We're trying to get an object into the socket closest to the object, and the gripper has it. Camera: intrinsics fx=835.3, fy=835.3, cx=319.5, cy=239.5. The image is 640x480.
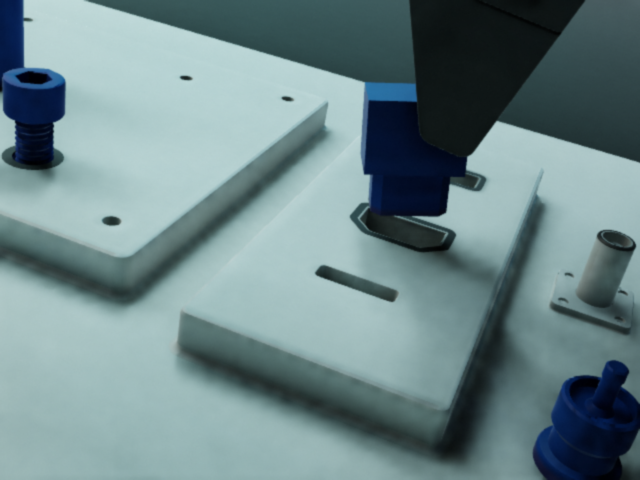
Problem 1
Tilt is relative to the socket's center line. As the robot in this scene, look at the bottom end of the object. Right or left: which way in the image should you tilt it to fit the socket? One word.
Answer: left

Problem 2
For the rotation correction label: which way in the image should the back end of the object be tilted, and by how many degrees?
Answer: Right, 8.0°
